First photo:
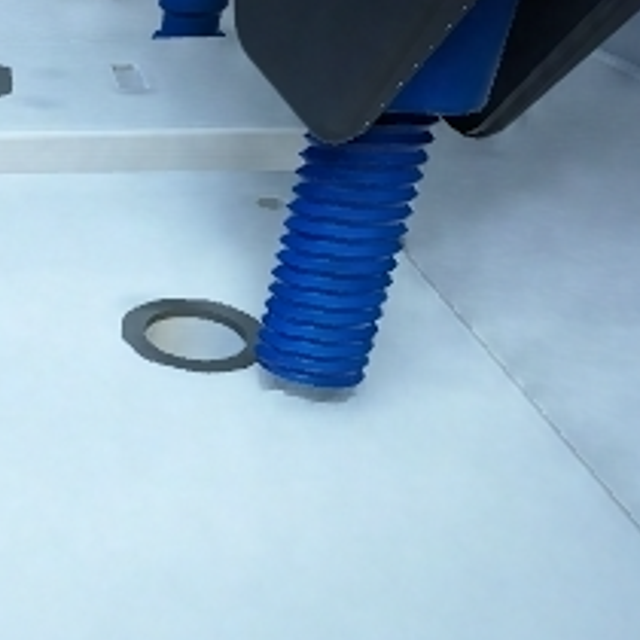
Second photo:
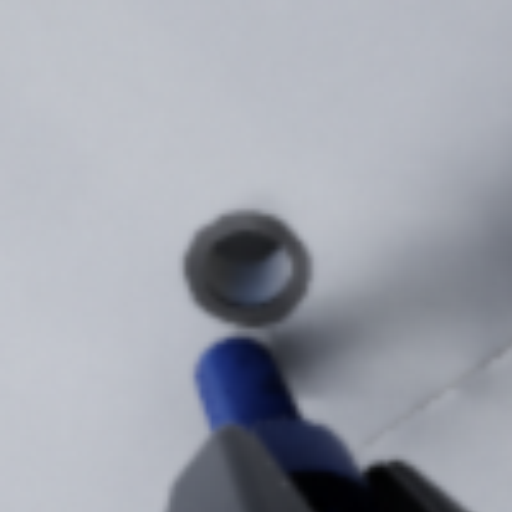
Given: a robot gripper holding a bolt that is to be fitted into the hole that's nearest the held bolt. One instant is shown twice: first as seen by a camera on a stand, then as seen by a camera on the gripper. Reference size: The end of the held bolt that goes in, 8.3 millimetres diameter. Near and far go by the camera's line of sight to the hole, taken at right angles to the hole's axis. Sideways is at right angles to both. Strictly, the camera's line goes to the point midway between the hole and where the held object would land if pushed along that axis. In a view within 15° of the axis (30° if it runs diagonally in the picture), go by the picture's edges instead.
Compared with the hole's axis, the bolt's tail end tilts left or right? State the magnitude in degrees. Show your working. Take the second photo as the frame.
Leading end at [233, 370]
10 mm back along its center line: [254, 421]
If it were straight, that would be at [233, 428]
The difference has a component of 21.4 px right
At about 10.74 px/mm, that's 21.4 / 10.74 = 2.0 mm
Its tail end leans asin(2.0 / 10) = 12° that way, so its leading end points left
Answer: Right, 12 degrees

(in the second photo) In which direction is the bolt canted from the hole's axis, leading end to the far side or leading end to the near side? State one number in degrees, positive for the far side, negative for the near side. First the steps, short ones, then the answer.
Leading end at [233, 370]
10 mm back along its center line: [254, 421]
If it were straight, that would be at [233, 428]
The difference has a component of 6.4 px to the near side
At about 9.06 px/mm, that's 6.4 / 9.06 = 0.7 mm
Its tail end leans asin(0.7 / 10) = 4° that way, so its leading end points to the far side
Answer: +4

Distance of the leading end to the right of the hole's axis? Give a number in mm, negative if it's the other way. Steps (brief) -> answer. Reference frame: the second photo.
Leading end at [233, 370], hole at [246, 270]
Gap along the axis ≈ 1.7 mm
Pushed straight in, it lands at [233, 360]
Its miss has a component of 14.1 px left
Scale that way ≈ 9.91 px/mm
Offset = 14.1 / 9.91 = 1.4 mm
Answer: -1.4

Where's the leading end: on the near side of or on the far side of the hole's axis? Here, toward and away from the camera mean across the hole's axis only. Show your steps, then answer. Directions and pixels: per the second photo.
The second photo: leading end at [233, 370], hole at [246, 270]
The first photo: leading end at [306, 366], hole at [195, 333]
Let g be the gap along the axis, d the offset away from the second photo's camera, and s the offset to the right in the second photo
s ≈ -1.4 mm
In the second photo it looks 10.0 mm out along the axis: 0.47 g + 0.88 d + 0.01 s = 10.0
In the first photo it looks -1.4 mm out along the axis: 0.86 g - 0.22 d + 0.46 s = -1.4
Solving: g = 1.8 mm, d = 10.4 mm
Answer: Far side

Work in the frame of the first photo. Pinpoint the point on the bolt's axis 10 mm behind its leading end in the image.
[339, 244]

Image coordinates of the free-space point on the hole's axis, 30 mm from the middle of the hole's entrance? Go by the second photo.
[250, 456]

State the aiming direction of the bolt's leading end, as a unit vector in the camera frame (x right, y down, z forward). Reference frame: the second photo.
[-0.12, -0.27, 0.96]

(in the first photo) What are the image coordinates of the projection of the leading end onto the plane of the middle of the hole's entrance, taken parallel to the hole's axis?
[301, 384]
